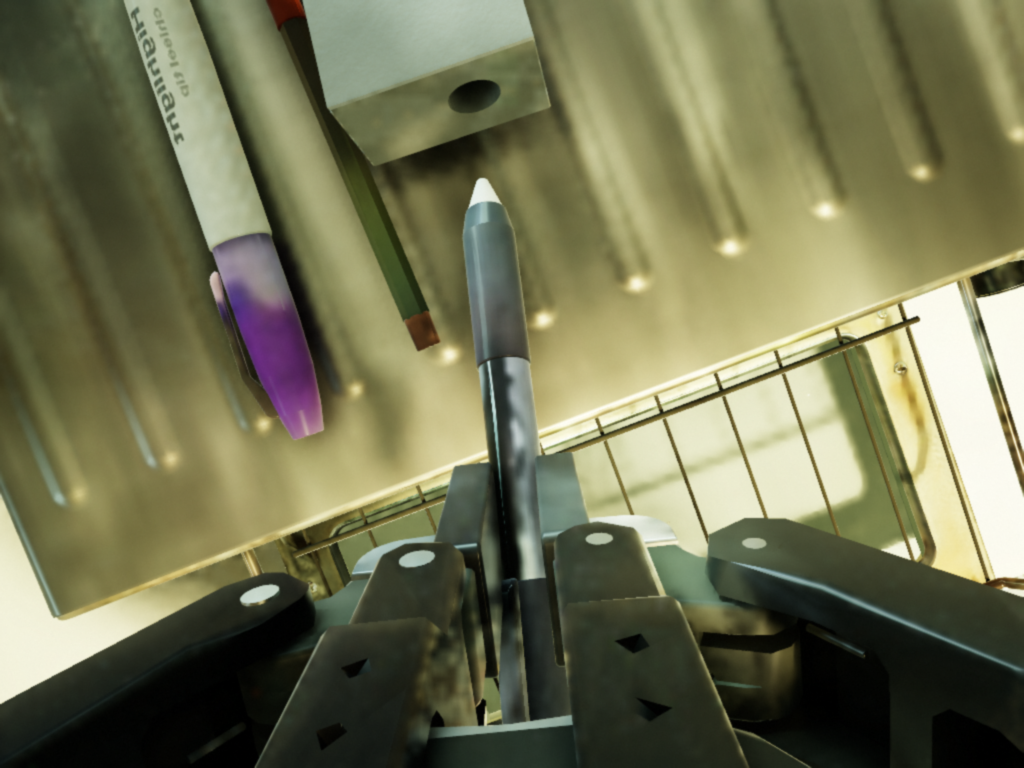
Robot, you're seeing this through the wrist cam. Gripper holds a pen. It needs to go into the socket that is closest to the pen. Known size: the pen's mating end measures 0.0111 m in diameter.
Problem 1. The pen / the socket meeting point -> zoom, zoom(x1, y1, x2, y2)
zoom(320, 80, 690, 450)
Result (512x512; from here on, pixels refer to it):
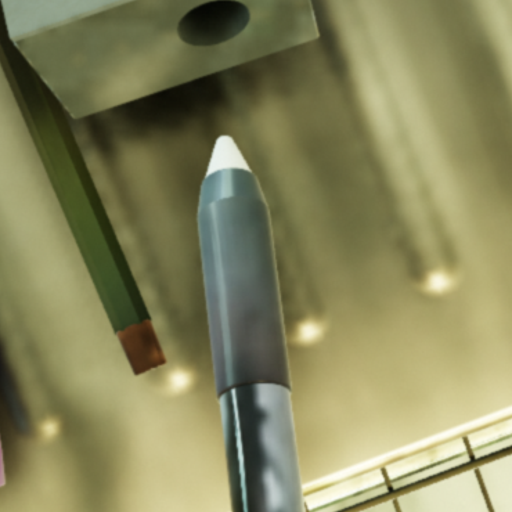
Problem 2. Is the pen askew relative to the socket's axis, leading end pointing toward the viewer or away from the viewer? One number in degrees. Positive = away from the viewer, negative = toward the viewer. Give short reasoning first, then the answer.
If it were straight, the pen would be seen about 63° from end-on
It's seen about 55° from end-on
Its tail end leans 63 - 55 = 8° toward the viewer, so its leading end points away from the viewer
Answer: 8
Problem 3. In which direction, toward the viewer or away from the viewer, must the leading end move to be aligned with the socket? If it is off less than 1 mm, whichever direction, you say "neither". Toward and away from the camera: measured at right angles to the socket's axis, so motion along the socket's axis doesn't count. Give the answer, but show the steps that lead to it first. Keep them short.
Leading end at (224, 139), socket at (213, 23)
Gap along the axis ≈ 19.7 mm
Pushed straight in, it lands at (195, 30)
Its miss has a component of 1.6 px away from the viewer
Scale that way ≈ 3.51 px/mm
Offset = 1.6 / 3.51 = 0.5 mm
Answer: neither
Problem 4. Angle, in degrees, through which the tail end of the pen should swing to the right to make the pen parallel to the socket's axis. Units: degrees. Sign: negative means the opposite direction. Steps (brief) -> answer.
Leading end at (224, 139)
50 mm back along its center line: (259, 436)
If it were straight, that would be at (305, 439)
The difference has a component of 41.8 px to the left
At about 6.87 px/mm, that's 41.8 / 6.87 = 6.1 mm
Its tail end leans asin(6.1 / 50) = 7° that way, so its leading end points to the right
Answer: 7
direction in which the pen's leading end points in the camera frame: [-0.11, -0.93, 0.34]
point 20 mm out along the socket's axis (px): (243, 134)
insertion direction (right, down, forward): [-0.25, -0.95, 0.20]
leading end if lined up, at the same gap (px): (243, 132)
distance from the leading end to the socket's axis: 3.2 mm
